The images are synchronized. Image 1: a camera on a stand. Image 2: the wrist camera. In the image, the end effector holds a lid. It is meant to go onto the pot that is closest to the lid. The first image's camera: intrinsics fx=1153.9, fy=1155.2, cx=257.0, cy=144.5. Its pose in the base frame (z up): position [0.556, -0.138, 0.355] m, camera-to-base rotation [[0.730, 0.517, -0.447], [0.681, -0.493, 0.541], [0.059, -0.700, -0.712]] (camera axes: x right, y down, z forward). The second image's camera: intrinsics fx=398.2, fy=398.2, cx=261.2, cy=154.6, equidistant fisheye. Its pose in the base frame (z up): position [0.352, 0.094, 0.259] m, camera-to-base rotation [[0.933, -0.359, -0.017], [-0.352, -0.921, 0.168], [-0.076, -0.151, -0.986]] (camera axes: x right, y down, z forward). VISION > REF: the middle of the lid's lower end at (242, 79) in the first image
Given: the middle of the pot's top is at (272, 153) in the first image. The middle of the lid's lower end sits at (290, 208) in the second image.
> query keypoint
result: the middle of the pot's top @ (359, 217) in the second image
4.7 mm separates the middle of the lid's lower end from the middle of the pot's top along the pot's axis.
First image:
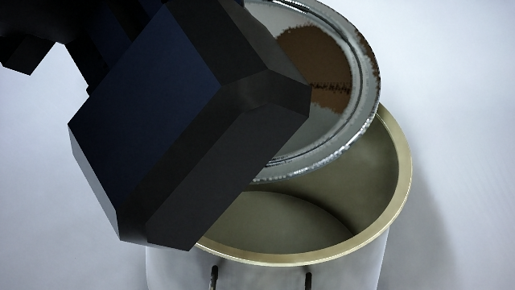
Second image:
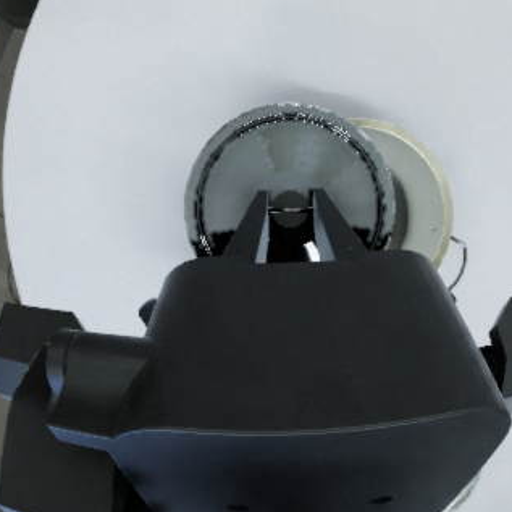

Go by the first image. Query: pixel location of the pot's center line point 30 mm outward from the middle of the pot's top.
(278, 89)
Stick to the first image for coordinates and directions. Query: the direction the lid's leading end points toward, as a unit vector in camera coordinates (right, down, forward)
[-0.02, 0.66, 0.75]
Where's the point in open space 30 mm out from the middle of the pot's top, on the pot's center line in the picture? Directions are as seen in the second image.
(372, 217)
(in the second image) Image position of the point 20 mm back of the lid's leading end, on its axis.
(291, 210)
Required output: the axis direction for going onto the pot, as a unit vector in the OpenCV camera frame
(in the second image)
[0.08, 0.15, 0.99]
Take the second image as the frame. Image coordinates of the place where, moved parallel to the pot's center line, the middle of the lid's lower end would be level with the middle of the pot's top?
(290, 209)
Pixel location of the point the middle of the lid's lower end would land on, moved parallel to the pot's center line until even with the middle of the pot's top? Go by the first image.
(242, 88)
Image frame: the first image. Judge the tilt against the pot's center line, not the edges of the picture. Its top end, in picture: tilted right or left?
left
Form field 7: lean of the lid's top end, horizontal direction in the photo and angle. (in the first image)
Left, 2°
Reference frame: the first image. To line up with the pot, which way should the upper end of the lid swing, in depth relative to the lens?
Away from the lens
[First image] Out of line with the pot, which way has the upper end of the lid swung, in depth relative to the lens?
Toward the lens
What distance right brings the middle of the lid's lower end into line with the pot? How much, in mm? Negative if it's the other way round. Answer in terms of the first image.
12.7
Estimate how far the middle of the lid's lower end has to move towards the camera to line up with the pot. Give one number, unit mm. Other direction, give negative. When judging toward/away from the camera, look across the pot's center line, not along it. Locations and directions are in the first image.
31.5
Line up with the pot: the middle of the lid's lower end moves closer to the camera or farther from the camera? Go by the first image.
Closer
